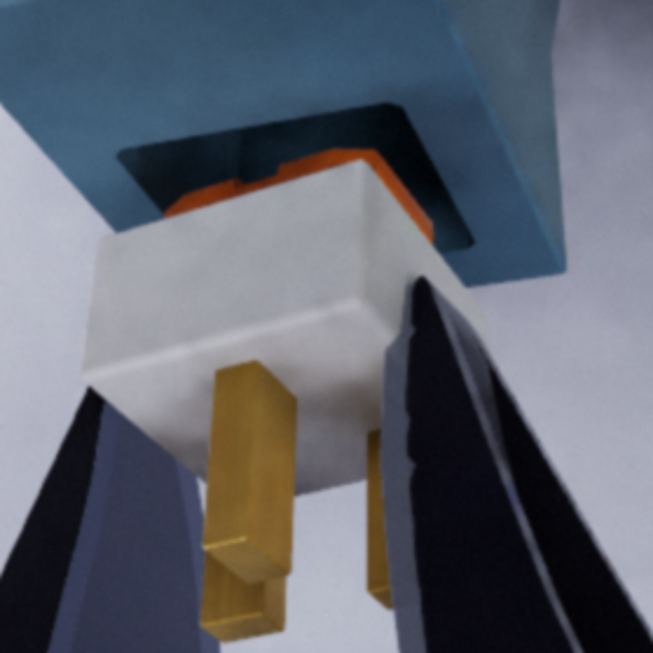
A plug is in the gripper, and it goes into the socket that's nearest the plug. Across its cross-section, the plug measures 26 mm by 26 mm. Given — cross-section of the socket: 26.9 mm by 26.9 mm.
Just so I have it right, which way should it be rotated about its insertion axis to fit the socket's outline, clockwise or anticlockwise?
Clockwise
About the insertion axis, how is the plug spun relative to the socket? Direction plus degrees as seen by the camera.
CCW 8.3°
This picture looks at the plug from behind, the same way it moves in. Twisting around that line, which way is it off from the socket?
Counterclockwise.
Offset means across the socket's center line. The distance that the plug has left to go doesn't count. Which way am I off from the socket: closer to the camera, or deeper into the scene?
Closer to the camera.
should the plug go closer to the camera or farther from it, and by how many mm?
farther from the camera, 3 mm
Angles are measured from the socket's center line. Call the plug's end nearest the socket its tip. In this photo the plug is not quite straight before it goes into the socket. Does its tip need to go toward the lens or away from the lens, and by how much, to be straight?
Toward the lens, 6.5°
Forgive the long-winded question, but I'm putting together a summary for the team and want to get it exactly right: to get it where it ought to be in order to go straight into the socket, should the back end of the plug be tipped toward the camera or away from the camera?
Away
